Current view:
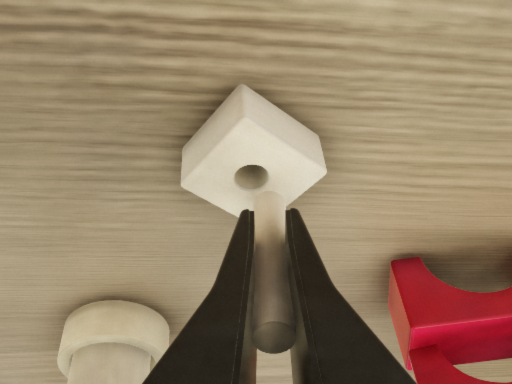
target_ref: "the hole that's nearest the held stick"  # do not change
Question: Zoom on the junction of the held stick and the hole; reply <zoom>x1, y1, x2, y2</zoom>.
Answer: <zoom>140, 110, 340, 310</zoom>
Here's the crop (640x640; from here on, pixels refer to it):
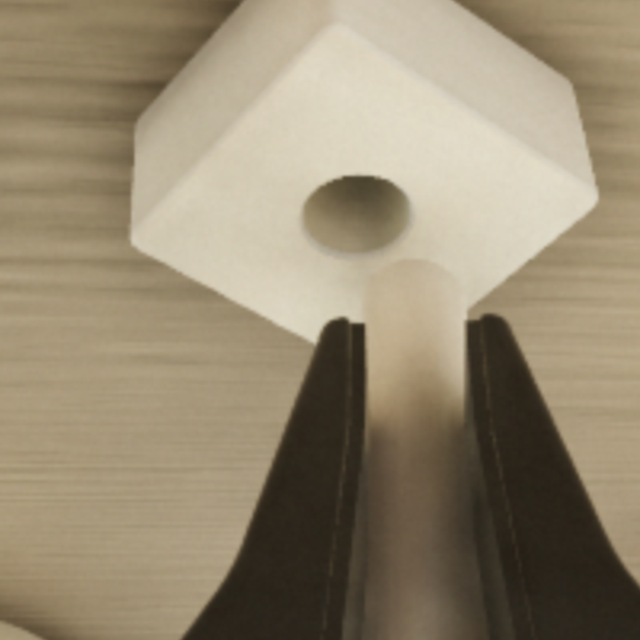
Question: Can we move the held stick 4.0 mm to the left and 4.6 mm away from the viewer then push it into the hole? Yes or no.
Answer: No. That move goes the wrong way. Swing the held stick's rear end 3 degrees to the right and 12 degrees away from the viewer, pivoting on its leading end. Move the held stick 4.0 mm to the left and 4.6 mm toward the viewer. Then slide it straight in.
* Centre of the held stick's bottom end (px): x=412, y=302
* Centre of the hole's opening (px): x=357, y=221
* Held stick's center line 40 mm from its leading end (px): x=424, y=632
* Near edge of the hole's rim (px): x=352, y=178
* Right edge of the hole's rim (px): x=413, y=215
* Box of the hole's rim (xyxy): [301, 179, 412, 261]
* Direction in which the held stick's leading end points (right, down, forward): [0.00, -0.52, 0.85]
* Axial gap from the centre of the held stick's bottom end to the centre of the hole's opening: 5.8 mm
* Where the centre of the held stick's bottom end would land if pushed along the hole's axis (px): x=407, y=255
